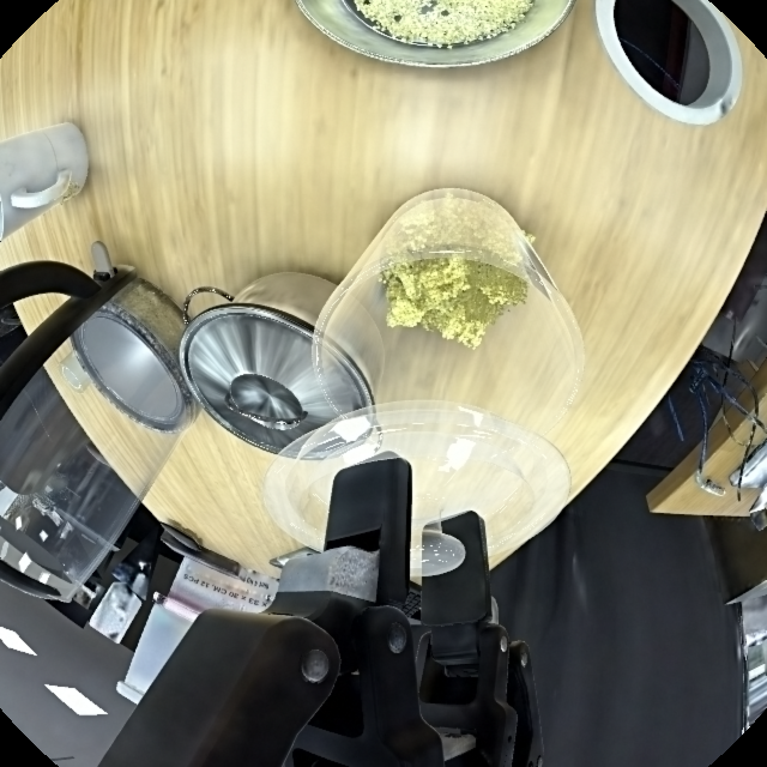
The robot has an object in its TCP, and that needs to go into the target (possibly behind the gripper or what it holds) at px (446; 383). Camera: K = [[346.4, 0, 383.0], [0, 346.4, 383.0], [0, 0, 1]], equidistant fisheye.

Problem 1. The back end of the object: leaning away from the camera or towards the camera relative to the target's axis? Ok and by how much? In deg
0°
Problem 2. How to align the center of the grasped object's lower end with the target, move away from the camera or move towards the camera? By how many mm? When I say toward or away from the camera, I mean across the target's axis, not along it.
Towards, 23.6 mm
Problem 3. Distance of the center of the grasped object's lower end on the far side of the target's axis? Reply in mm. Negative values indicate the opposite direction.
23.6
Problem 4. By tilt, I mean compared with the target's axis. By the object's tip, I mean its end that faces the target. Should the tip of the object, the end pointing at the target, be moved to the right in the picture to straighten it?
Yes
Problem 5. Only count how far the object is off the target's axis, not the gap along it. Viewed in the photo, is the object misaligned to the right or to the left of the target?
Left
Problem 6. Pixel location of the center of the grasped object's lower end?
(416, 479)
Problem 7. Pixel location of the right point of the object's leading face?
(528, 476)
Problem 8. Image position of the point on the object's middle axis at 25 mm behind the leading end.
(417, 553)
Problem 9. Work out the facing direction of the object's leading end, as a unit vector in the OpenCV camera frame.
[0.03, -0.67, 0.74]
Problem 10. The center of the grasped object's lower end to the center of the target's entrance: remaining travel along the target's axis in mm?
20.8 mm
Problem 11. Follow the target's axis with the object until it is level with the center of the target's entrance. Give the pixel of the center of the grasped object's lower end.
(423, 430)
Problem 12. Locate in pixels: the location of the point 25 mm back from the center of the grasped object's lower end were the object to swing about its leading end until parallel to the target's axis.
(404, 552)
